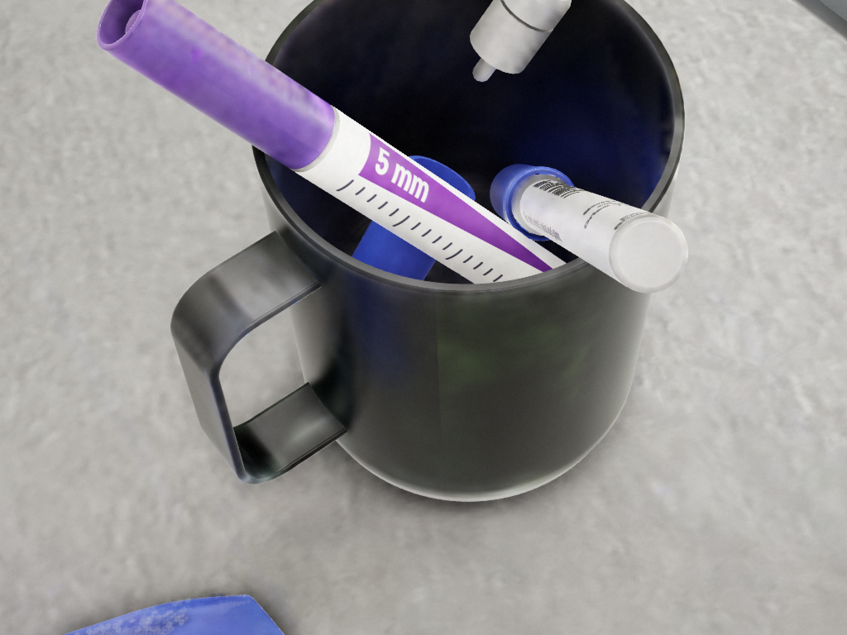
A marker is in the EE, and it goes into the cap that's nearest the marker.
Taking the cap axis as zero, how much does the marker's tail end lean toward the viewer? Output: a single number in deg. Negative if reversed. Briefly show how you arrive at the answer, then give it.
If it were straight, the marker would be seen about 72° from end-on
It's seen about 61° from end-on
Its tail end leans 72 - 61 = 11° toward the viewer, so its leading end points away from the viewer
Answer: 11
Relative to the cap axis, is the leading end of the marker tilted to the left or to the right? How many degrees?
Left, 5°
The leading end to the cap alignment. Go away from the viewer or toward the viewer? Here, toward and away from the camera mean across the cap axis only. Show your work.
Leading end at (477, 79), cap at (440, 178)
Gap along the axis ≈ 23.4 mm
Pushed straight in, it lands at (422, 172)
Its miss has a component of 3.7 px toward the viewer
Scale that way ≈ 1.74 px/mm
Offset = 3.7 / 1.74 = 2.1 mm
Answer: Away
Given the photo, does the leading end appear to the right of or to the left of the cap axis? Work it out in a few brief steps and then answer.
Leading end at (477, 79), cap at (440, 178)
Gap along the axis ≈ 23.4 mm
Pushed straight in, it lands at (422, 172)
Its miss has a component of 19.0 px to the left
Scale that way ≈ 4.79 px/mm
Offset = 19.0 / 4.79 = 4.0 mm
Answer: Left
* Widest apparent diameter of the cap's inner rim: 68 px
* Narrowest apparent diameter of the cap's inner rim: 25 px
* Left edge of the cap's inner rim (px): (411, 161)
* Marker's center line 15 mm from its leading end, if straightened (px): (513, 16)
